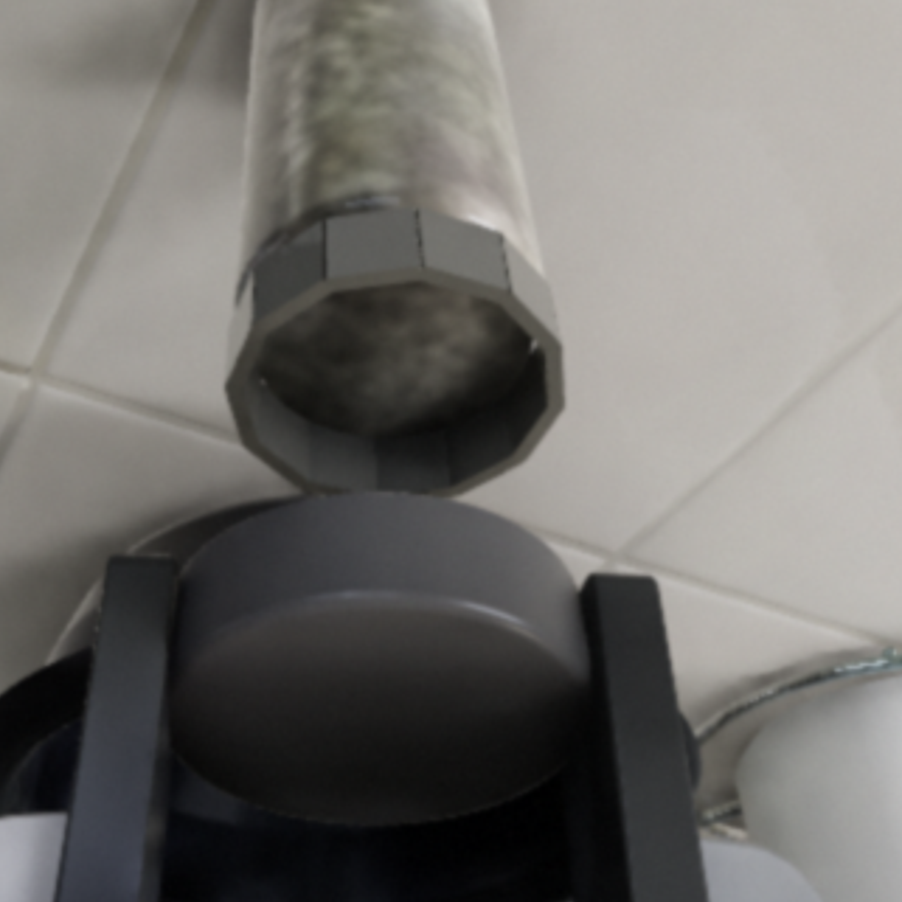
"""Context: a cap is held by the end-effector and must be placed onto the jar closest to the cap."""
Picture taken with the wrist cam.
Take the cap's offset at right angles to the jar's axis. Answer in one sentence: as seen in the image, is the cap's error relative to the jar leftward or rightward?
Its error is leftward.
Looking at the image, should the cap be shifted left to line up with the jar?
No
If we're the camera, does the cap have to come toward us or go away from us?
toward us
